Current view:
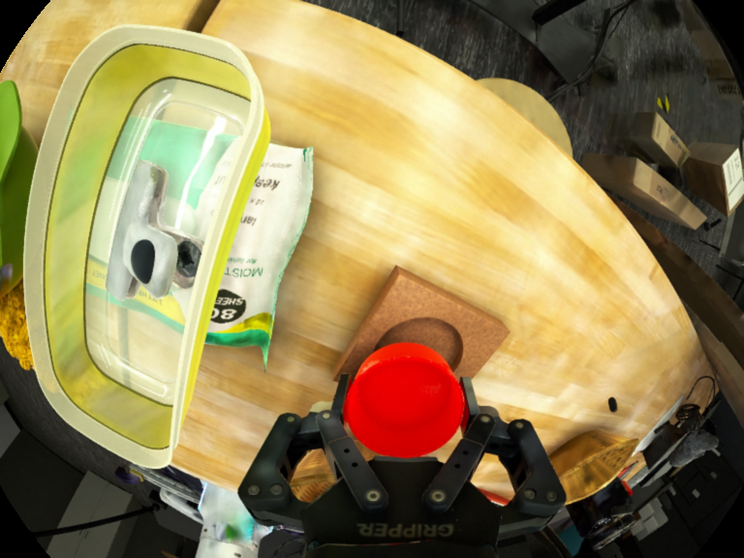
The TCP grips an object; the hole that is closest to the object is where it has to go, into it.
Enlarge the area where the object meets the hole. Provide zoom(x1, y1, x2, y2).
zoom(260, 240, 510, 490)
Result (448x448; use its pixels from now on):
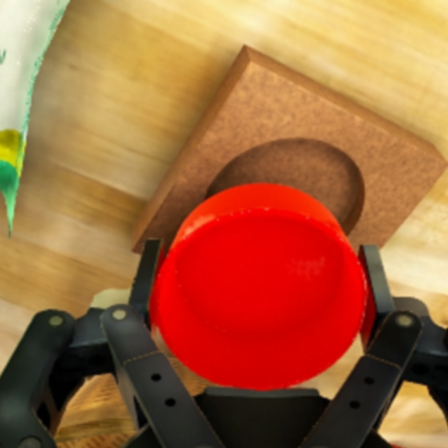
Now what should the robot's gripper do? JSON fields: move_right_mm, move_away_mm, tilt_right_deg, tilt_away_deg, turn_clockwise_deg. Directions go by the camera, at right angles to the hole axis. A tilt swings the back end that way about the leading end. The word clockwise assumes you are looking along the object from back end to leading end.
{"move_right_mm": 16.1, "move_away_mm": -0.5, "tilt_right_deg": 3, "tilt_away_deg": 20, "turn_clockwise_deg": 0}
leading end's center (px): (259, 265)
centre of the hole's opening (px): (285, 210)
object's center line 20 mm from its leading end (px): (260, 288)
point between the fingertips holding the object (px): (261, 253)
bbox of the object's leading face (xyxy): [172, 182, 346, 338]
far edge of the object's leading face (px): (276, 336)
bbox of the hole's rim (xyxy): [202, 137, 364, 269]
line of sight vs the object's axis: 25.4°
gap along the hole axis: 30 mm
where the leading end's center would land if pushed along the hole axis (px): (250, 219)
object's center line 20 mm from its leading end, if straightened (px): (266, 302)
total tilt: 19.9°
